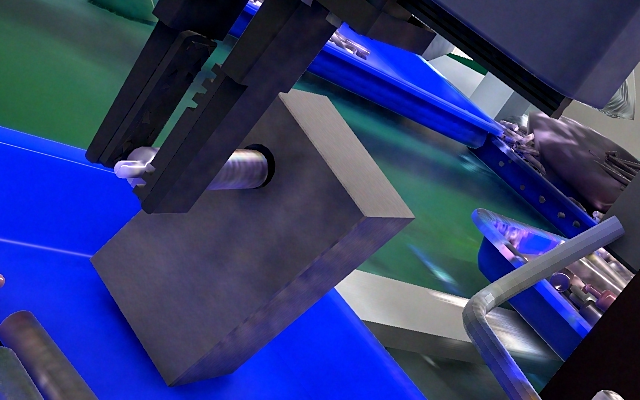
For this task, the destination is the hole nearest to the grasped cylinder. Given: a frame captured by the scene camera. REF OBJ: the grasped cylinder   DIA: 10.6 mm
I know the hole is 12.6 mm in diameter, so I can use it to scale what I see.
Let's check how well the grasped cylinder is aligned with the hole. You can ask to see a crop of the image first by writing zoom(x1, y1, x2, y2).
zoom(180, 100, 290, 210)
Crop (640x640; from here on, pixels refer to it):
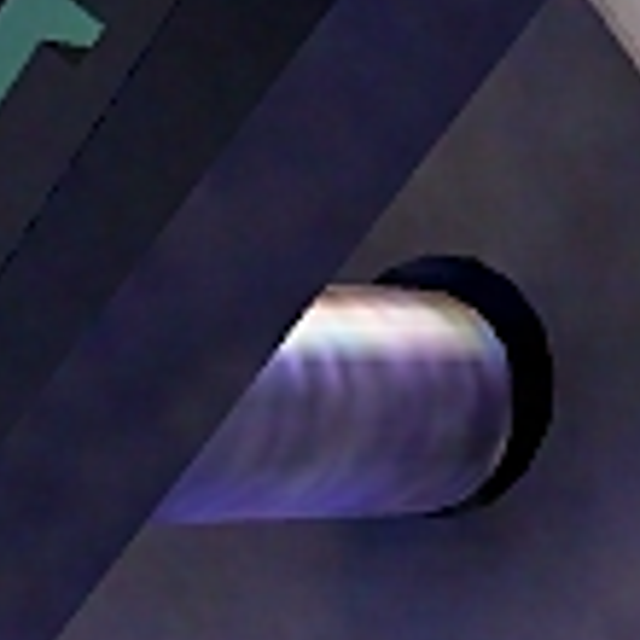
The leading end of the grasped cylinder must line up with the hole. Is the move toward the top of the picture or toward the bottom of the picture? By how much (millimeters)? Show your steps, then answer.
Leading end at x=422, y=400, hole at x=438, y=386
Gap along the axis ≈ 1.5 mm
Pushed straight in, it lands at x=438, y=402
Its miss has a component of 15.9 px toward the bottom of the picture
Scale that way ≈ 20.77 px/mm
Offset = 15.9 / 20.77 = 0.8 mm
So: 0.8 mm up
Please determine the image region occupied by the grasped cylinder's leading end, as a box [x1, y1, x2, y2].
[323, 288, 522, 513]
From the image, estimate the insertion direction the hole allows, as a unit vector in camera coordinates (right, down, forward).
[0.45, 0.02, 0.89]
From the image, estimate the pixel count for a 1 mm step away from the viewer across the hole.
18.0
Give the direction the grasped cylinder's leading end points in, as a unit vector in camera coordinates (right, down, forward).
[0.41, -0.03, 0.91]
